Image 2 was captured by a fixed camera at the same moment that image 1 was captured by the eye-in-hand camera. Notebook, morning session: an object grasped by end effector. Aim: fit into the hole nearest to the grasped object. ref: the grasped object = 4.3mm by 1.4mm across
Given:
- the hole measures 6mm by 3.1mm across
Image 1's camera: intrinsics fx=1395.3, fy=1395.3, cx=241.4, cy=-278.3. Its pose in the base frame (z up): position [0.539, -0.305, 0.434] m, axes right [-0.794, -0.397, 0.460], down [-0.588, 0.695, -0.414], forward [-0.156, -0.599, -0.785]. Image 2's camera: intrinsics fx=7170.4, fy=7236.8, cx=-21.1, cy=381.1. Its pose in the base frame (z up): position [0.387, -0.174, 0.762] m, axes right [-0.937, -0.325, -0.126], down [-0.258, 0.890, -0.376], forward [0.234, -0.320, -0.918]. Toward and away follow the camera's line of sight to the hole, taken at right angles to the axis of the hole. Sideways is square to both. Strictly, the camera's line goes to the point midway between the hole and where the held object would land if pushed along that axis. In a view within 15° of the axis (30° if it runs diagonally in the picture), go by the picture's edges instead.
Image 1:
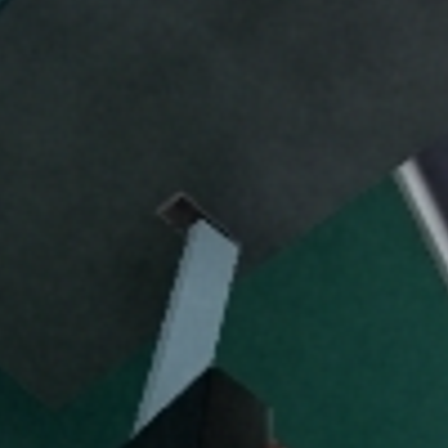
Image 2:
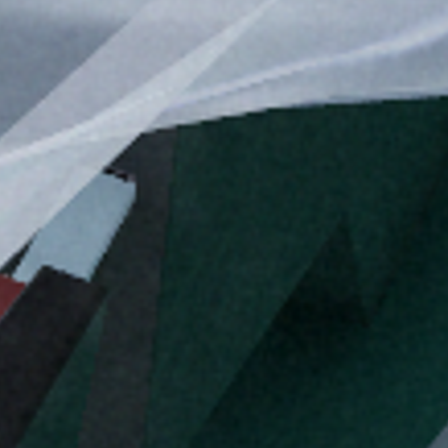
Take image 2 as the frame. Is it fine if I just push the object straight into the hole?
No. Tilt the object's tail end 4.1 degrees to the left and 3.2 degrees away from the viewer, pivoting on its leading end. Move the object 1.2 mm to the left and 1.1 mm away from the viewer. Then guide it straight in.

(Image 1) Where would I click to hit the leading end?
(215, 237)

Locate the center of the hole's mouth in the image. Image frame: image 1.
(198, 227)

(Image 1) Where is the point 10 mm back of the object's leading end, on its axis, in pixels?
(190, 333)

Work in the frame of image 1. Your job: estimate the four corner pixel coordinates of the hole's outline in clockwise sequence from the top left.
(161, 213), (182, 196), (235, 241), (213, 257)

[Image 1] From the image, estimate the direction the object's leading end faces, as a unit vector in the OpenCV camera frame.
[0.18, -0.44, 0.88]

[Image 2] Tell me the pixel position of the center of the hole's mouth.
(86, 177)

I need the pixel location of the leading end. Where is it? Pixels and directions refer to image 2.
(105, 181)

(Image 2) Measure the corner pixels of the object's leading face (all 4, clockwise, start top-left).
(77, 163), (136, 184), (134, 199), (75, 178)

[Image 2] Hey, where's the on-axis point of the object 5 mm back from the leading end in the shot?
(79, 228)

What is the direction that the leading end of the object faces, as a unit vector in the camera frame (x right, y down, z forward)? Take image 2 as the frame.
[0.37, -0.64, 0.67]

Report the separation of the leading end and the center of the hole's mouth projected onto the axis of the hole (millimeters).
0.2 mm

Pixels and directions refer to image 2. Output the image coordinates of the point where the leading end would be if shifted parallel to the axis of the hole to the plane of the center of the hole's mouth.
(107, 179)

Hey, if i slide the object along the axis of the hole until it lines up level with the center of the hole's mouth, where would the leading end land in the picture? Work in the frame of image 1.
(215, 235)

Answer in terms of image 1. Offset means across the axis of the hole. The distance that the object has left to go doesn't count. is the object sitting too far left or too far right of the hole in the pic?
too far right

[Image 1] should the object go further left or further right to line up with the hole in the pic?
further left
